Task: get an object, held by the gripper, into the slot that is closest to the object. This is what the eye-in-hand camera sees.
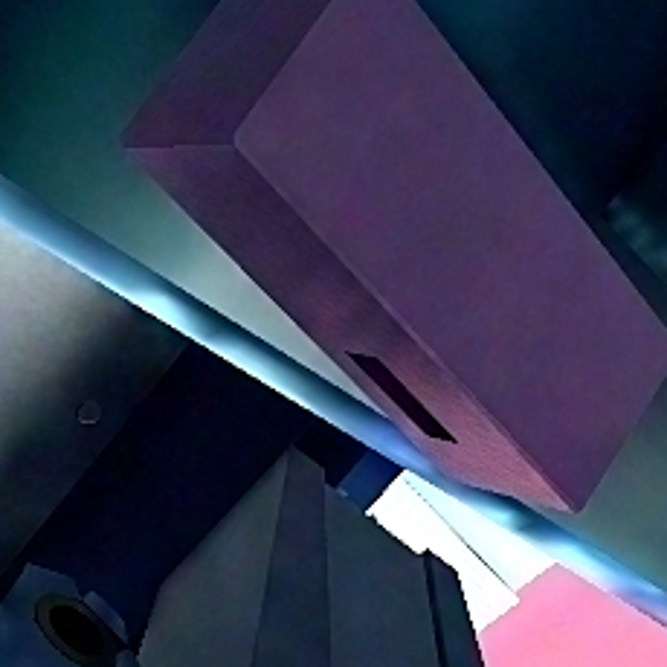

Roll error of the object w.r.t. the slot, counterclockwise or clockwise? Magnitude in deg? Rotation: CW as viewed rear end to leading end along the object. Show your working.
Across its leading end, its midline runs from (307, 461) to (377, 518)
Matched to the slot, that would run from (310, 462) to (374, 517)
So it's rolled about 7° counterclockwise
=> 7° counterclockwise
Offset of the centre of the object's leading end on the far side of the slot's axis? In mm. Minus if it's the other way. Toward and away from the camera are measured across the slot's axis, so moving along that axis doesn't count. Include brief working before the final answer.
Leading end at (343, 490), slot at (402, 398)
Gap along the axis ≈ 13.0 mm
Pushed straight in, it lands at (403, 399)
Its miss has a component of 0.6 px farther from the camera
Scale that way ≈ 2.56 px/mm
Offset = 0.6 / 2.56 = 0.2 mm
=> 0.2
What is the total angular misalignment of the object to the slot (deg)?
4
